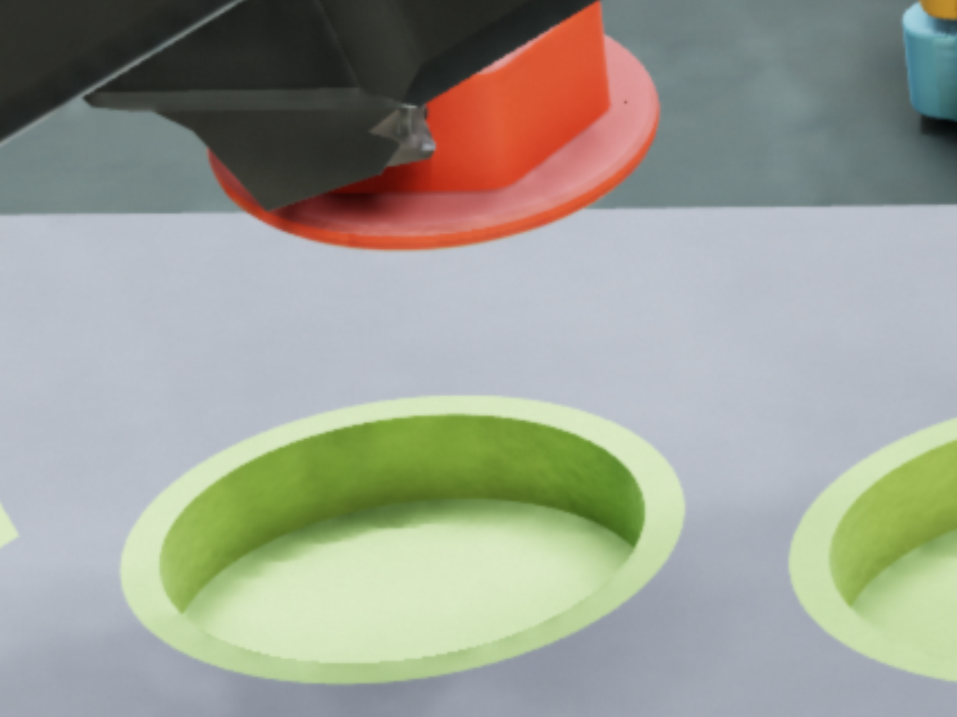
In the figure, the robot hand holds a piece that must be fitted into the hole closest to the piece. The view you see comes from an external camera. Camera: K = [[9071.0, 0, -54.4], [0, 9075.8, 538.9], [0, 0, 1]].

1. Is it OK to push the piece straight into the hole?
Not yet. Swing the piece's upper end 3° away from the viewer, pivoting on its lower end. Shift the piece 6.9 mm to the left. Then slide it straight in.
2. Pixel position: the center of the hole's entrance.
[401, 535]
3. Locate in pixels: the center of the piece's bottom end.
[434, 140]
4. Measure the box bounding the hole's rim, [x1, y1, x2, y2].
[159, 414, 644, 662]
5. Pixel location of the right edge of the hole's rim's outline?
[644, 500]
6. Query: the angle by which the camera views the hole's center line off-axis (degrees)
61°
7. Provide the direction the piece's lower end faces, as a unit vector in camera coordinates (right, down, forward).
[0.12, 0.84, 0.53]
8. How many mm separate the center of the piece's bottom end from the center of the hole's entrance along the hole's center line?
34.1 mm
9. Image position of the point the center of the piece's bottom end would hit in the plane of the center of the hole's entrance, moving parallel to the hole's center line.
[488, 524]
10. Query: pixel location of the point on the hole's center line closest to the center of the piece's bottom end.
[344, 152]
